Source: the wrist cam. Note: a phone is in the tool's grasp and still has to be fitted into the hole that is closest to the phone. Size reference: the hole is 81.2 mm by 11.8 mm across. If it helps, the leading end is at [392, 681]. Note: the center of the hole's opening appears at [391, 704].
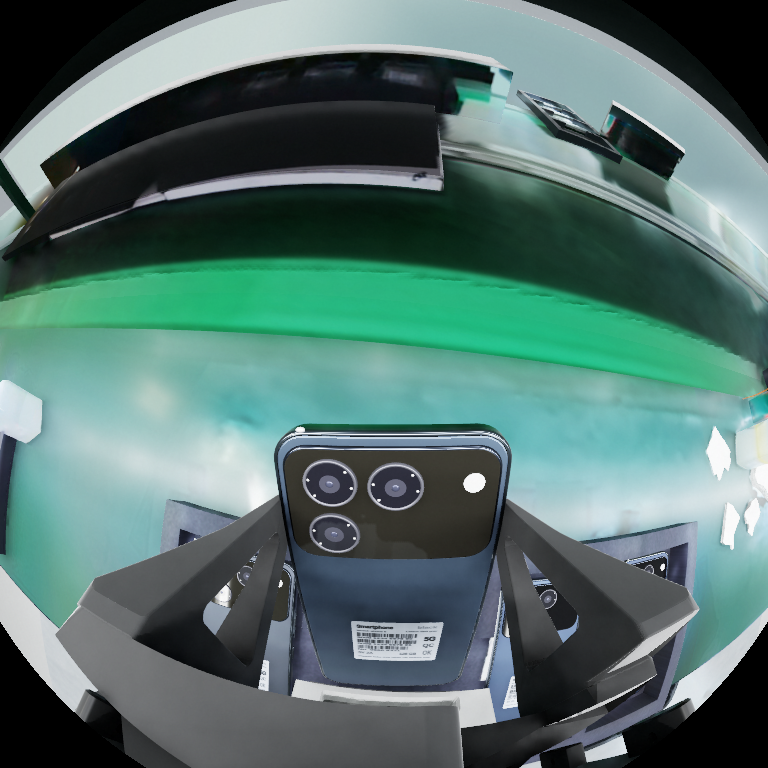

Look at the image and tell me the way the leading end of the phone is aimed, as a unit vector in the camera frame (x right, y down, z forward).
[0.02, 0.99, 0.17]
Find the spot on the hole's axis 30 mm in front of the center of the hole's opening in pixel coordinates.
[398, 687]
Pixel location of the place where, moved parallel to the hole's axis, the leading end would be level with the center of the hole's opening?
[390, 685]
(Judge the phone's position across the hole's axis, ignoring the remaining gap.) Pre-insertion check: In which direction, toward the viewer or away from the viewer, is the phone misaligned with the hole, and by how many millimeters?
Away from the viewer, 13.8 mm
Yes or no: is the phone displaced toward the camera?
No
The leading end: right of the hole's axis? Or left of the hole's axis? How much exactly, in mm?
4.1 mm left
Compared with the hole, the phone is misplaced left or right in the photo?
Left
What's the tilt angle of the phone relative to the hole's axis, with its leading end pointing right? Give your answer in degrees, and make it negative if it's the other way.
+6.9
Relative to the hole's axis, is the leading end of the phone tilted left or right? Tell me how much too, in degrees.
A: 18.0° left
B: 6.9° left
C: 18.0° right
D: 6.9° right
D
